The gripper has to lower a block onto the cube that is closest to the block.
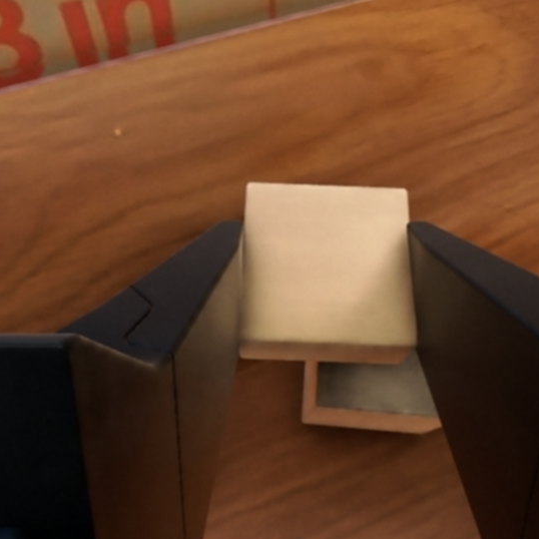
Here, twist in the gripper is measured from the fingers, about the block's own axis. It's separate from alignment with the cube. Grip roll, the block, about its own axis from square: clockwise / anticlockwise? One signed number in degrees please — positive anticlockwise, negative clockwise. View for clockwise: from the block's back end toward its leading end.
-2
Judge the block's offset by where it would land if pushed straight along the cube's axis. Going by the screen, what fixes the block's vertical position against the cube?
Bring it lower
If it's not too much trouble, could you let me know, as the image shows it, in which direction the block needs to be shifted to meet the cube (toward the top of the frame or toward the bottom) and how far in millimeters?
Toward the bottom of the frame, 8 mm
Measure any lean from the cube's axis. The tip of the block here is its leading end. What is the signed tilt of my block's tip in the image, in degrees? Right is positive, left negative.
3°
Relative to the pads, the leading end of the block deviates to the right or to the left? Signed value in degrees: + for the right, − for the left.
0
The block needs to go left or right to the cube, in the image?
Right
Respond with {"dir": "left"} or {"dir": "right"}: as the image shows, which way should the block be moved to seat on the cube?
{"dir": "right"}
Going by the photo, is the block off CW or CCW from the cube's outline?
It's off 3° CCW.
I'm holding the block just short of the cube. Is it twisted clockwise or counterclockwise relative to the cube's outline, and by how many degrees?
Counterclockwise, 3 degrees.
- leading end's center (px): (319, 286)
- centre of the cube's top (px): (390, 336)
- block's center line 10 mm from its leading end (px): (324, 269)
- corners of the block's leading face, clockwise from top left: (248, 215), (391, 221), (399, 365), (239, 359)
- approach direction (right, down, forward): [-0.07, 0.45, 0.89]
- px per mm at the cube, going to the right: 5.0
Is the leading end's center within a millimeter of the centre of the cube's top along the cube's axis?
no
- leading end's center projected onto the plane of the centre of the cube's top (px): (314, 298)
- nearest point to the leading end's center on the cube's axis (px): (400, 327)
